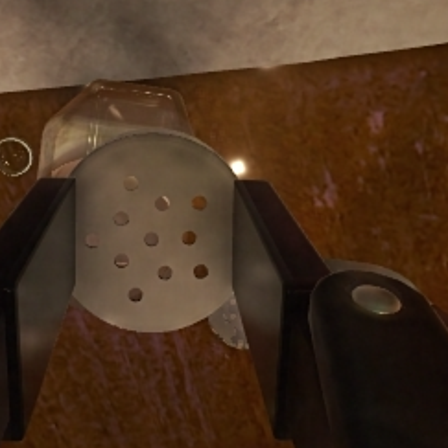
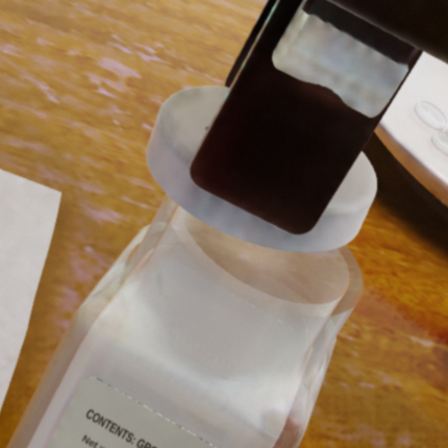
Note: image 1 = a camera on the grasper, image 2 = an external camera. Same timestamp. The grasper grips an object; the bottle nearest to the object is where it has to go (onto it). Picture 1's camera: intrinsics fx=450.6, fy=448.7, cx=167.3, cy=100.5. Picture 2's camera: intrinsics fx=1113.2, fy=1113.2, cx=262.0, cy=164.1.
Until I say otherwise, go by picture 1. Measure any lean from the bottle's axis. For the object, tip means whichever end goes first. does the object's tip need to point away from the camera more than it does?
no
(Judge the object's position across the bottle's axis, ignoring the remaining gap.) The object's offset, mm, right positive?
10.3 mm
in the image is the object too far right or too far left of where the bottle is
too far right
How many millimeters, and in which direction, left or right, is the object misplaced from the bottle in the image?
10.3 mm, right
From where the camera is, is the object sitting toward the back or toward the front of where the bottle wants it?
front
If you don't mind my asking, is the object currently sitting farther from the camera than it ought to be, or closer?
closer
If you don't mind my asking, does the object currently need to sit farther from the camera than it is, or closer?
farther
